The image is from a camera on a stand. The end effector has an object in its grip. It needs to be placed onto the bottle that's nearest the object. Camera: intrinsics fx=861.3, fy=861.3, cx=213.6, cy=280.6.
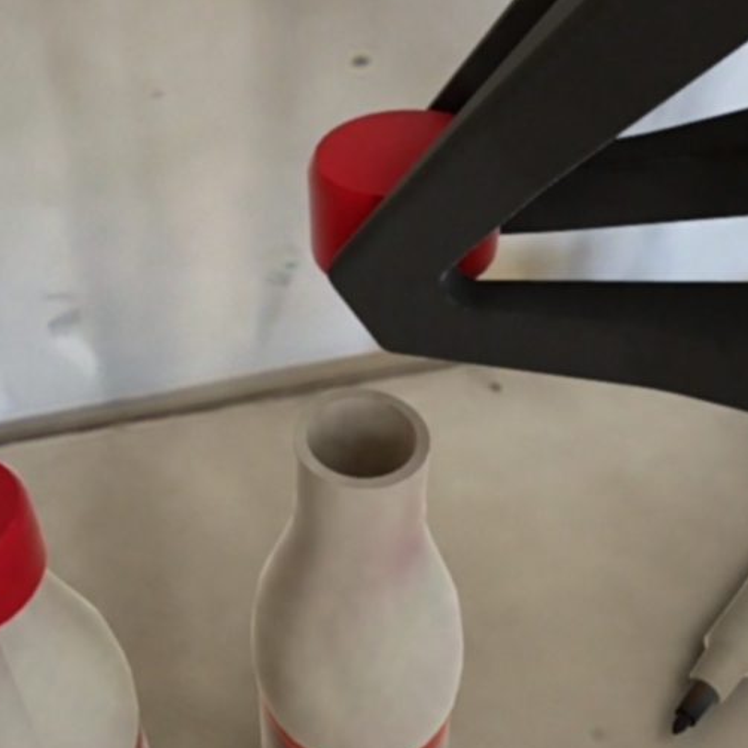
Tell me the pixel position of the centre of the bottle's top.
(361, 435)

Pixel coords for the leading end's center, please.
(402, 241)

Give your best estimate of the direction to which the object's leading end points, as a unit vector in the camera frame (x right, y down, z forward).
[0.13, 0.79, 0.60]

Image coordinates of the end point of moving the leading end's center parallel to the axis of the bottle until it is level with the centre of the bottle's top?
(391, 415)

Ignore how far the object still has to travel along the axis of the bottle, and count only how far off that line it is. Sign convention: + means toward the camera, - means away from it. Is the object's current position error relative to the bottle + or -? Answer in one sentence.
The error is -.

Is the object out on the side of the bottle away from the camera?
Yes

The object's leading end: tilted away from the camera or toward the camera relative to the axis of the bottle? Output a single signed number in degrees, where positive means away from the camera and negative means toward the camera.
1

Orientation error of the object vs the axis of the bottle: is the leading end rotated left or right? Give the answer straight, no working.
Right

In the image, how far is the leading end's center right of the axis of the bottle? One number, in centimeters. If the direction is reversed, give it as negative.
0.46

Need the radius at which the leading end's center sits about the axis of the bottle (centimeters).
0.68 cm
